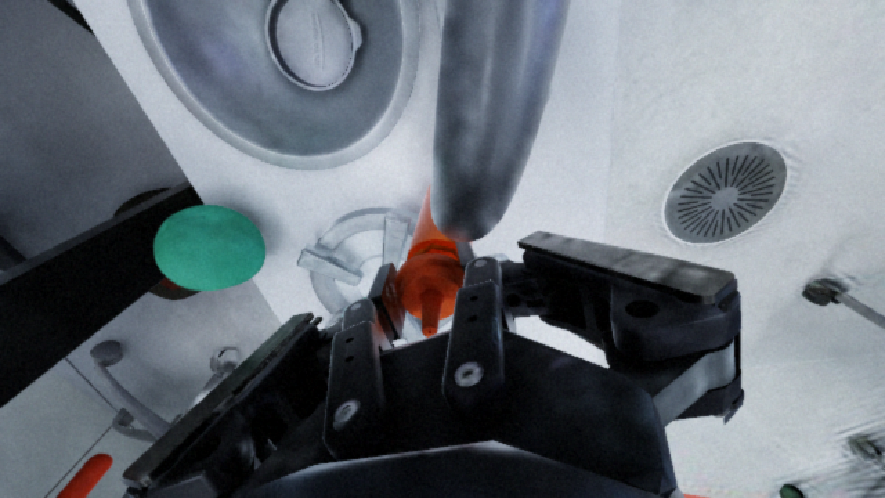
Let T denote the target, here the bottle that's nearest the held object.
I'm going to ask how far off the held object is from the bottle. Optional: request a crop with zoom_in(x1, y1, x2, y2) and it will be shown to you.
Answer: zoom_in(360, 200, 500, 340)
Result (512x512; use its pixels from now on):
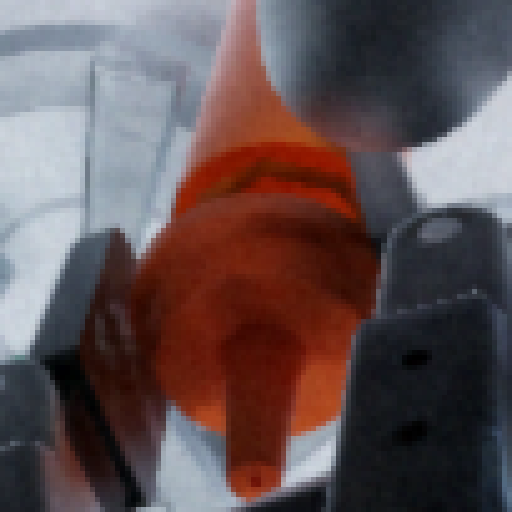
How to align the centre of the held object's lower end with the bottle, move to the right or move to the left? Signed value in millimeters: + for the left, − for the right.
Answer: -2.2
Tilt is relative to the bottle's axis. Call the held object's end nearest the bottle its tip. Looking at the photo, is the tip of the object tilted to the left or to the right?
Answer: To the left.
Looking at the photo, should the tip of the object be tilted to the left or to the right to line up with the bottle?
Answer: To the right.
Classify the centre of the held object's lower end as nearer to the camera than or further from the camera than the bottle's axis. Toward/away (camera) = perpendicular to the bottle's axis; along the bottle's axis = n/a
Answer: nearer
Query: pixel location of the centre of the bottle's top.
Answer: [284, 257]
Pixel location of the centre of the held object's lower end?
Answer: [263, 299]
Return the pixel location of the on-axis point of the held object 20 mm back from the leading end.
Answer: [266, 406]
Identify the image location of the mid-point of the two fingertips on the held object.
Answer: [252, 246]
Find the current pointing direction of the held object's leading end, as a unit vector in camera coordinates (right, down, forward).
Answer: [-0.04, -0.53, 0.85]
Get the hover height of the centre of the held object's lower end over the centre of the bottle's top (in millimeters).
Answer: 13.7
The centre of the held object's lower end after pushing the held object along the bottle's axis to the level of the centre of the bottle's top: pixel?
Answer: [270, 239]
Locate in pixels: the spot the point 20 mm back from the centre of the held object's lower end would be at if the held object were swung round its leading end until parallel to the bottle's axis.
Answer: [250, 406]
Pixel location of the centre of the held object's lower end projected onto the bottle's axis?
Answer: [278, 318]
